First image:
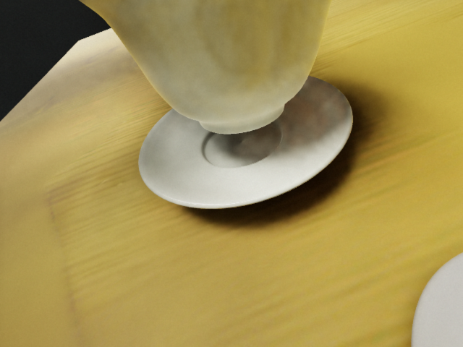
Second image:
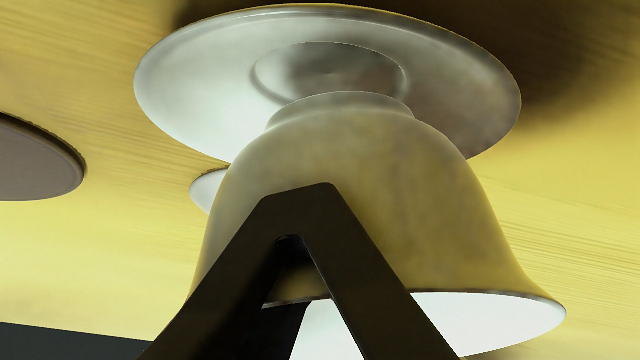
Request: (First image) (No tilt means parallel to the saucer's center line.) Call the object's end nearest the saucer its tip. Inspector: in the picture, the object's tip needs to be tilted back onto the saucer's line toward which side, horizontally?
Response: Right
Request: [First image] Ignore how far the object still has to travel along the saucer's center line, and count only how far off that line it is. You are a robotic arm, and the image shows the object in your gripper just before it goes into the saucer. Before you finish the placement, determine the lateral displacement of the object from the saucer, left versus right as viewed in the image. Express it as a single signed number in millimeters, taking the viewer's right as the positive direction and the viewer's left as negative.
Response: +3 mm
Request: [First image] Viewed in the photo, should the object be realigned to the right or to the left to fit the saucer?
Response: Left
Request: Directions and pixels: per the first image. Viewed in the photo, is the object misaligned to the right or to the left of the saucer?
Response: Right
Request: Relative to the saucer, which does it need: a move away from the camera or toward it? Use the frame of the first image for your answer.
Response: toward
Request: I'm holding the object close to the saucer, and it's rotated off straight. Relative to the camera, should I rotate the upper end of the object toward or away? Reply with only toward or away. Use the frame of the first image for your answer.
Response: toward
